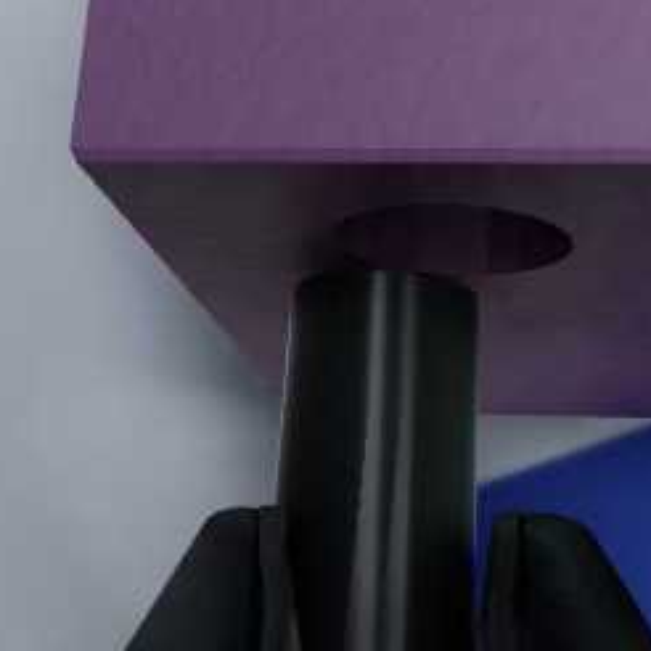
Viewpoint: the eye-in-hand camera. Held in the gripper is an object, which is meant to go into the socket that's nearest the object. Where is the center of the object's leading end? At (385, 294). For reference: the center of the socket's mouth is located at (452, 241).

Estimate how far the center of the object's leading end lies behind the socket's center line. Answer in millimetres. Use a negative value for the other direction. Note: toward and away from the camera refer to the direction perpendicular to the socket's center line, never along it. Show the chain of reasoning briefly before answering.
Leading end at (385, 294), socket at (452, 241)
Gap along the axis ≈ 1.1 mm
Pushed straight in, it lands at (387, 271)
Its miss has a component of 33.9 px away from the viewer
Scale that way ≈ 6.04 px/mm
Offset = 33.9 / 6.04 = 5.6 mm
=> +5.6
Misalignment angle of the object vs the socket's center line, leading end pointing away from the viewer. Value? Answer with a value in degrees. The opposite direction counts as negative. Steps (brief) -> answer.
Leading end at (385, 294)
10 mm back along its center line: (374, 508)
If it were straight, that would be at (373, 507)
The difference has a component of 1.3 px away from the viewer
At about 3.85 px/mm, that's 1.3 / 3.85 = 0.3 mm
Its rear end leans asin(0.3 / 10) = 2° that way, so its leading end points toward the viewer
=> -2
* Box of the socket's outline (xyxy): [331, 203, 574, 275]
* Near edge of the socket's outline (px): (456, 203)
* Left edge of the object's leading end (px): (291, 289)
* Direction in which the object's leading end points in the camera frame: [0.05, -0.91, 0.41]
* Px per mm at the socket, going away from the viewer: 6.4
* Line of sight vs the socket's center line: 73 degrees
